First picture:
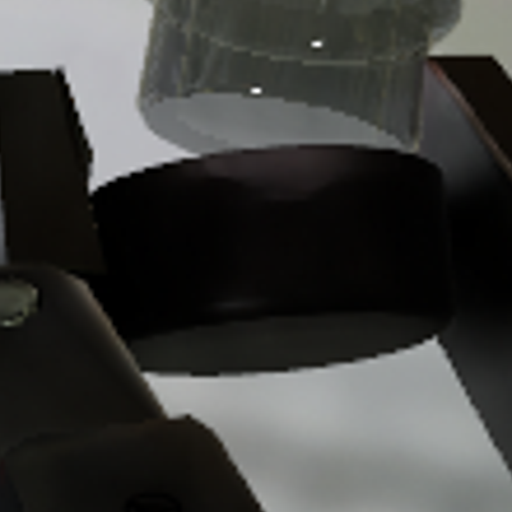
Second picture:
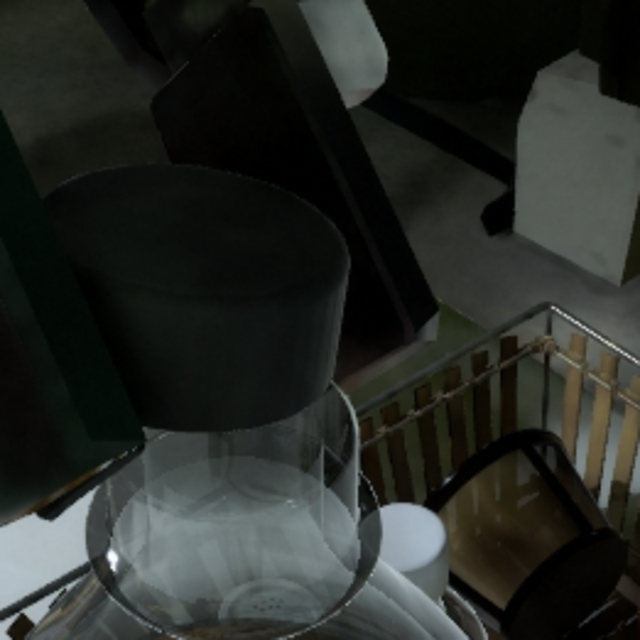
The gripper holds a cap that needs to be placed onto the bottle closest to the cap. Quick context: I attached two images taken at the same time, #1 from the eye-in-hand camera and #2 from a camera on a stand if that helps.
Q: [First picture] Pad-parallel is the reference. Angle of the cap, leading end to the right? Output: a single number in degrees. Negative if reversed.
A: 0
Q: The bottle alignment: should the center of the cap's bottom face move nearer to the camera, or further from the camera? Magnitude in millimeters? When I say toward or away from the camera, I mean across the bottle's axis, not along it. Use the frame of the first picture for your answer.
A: 5.8 mm further
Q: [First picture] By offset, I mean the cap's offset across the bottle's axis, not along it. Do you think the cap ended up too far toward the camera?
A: Yes
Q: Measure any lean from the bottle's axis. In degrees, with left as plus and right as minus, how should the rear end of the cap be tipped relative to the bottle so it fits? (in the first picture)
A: +15°
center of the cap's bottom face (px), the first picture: (261, 194)
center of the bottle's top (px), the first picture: (272, 139)
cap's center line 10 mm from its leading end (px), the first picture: (270, 314)
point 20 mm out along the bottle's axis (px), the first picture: (230, 366)
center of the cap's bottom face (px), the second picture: (175, 345)
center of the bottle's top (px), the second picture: (225, 422)
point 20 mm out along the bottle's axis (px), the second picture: (213, 256)
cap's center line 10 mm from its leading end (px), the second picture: (186, 252)
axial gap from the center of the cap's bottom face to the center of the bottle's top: 6.5 mm
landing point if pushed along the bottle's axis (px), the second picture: (179, 397)
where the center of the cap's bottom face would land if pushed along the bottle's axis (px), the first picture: (274, 120)
